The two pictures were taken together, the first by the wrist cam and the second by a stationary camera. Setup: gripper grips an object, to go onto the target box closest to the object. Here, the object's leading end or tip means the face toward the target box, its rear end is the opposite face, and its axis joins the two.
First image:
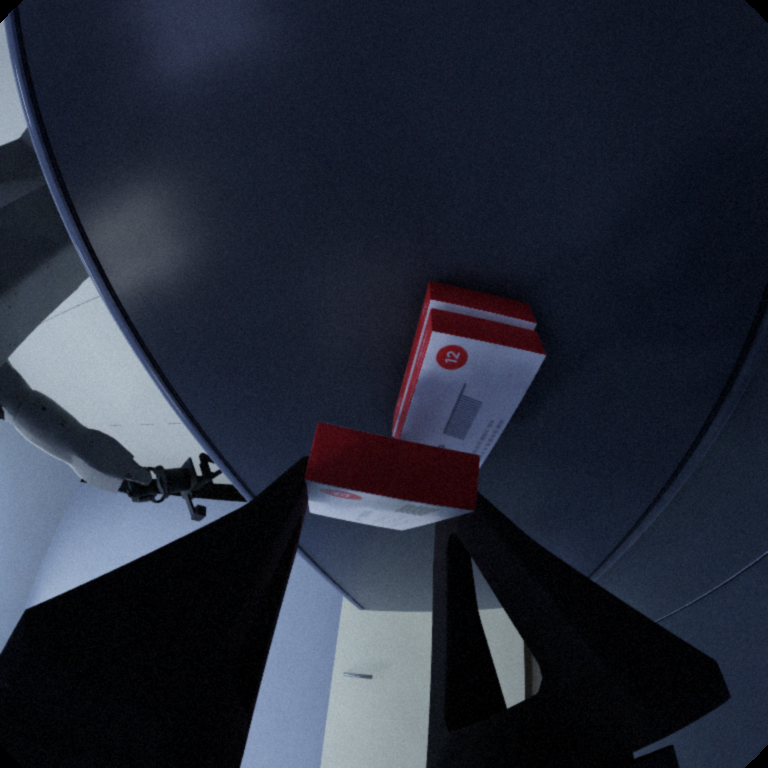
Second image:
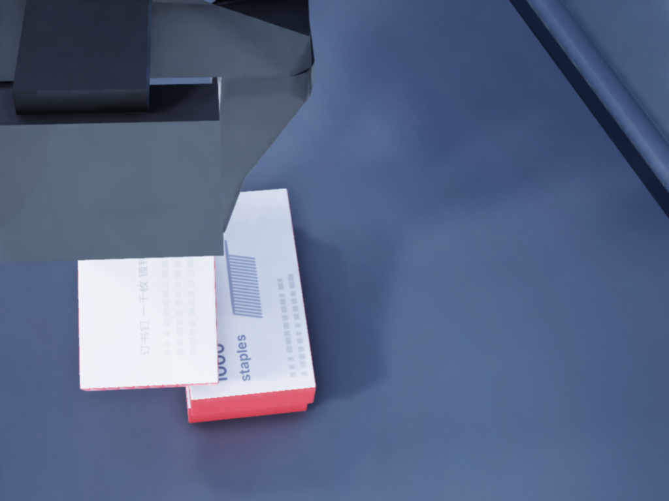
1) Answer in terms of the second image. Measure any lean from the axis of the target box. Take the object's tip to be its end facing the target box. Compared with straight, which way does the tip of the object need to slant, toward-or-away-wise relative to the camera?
Toward the camera
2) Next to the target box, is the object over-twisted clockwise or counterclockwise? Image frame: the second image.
clockwise
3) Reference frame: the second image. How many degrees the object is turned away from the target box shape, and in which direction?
4° clockwise
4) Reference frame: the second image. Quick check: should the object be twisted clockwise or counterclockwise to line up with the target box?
counterclockwise
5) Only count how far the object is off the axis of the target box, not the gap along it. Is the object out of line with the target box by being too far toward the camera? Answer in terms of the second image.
Yes
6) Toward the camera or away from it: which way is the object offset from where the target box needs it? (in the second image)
Toward
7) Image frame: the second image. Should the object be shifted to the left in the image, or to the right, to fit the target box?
It should be shifted to the right.
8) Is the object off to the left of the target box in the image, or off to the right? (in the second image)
It's off to the left.
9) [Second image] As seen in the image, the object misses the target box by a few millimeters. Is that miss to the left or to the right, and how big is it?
To the left, 25.9 mm
